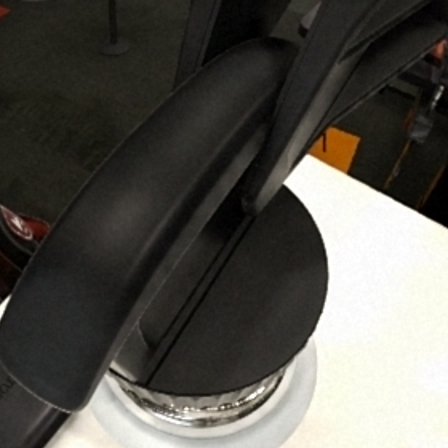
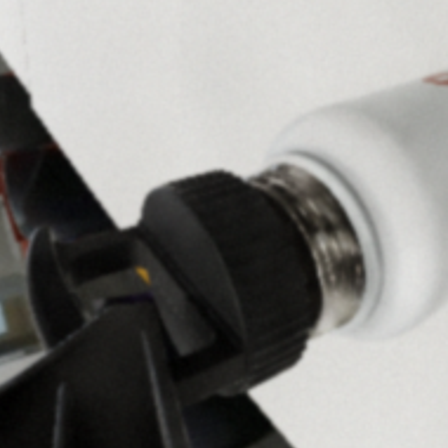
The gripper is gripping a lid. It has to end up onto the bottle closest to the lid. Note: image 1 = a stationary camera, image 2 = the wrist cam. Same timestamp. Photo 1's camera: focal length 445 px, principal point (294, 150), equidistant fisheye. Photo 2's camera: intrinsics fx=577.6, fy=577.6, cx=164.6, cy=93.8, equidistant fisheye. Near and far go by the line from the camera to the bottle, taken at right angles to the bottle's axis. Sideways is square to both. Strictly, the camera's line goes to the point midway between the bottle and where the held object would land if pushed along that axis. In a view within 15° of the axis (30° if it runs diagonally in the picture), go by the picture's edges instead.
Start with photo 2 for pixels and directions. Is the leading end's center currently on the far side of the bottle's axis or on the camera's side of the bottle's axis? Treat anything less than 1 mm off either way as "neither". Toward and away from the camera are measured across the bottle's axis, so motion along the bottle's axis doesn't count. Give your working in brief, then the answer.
Photo 2: leading end at (244, 272), bottle at (265, 264)
Photo 1: leading end at (192, 290), bottle at (197, 318)
Let g be the gap along the axis, d the offset away from photo 2's camera, and s the offset downward in photo 2
s ≈ -0.4 mm
In photo 2 it looks 7.0 mm out along the axis: 0.87 g + 0.5 d = 7.0
In photo 1 it looks 8.1 mm out along the axis: 0.38 g - 0.88 d + 0.28 s = 8.1
Solving: g = 10.7 mm, d = -4.7 mm
Answer: camera's side
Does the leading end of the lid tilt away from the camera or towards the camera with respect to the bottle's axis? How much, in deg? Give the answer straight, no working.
towards, 2°
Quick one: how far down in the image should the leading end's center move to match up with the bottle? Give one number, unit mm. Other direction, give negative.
0.4
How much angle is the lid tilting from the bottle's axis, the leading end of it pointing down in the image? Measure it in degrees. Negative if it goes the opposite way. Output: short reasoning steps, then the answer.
Leading end at (244, 272)
50 mm back along its center line: (96, 325)
If it were straight, that would be at (99, 329)
The difference has a component of 4.8 px up in the image
At about 3.44 px/mm, that's 4.8 / 3.44 = 1.4 mm
Its tail end leans asin(1.4 / 50) = 2° that way, so its leading end points down in the image
Answer: 2
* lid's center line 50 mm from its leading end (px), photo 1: (190, 184)
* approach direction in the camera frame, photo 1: [-0.19, 0.69, 0.70]
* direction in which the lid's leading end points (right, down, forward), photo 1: [-0.18, 0.66, 0.73]
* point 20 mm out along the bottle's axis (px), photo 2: (215, 286)
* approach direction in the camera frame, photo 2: [0.88, -0.21, 0.43]
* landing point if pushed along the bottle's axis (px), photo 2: (271, 260)
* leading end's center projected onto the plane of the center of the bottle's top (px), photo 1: (192, 305)
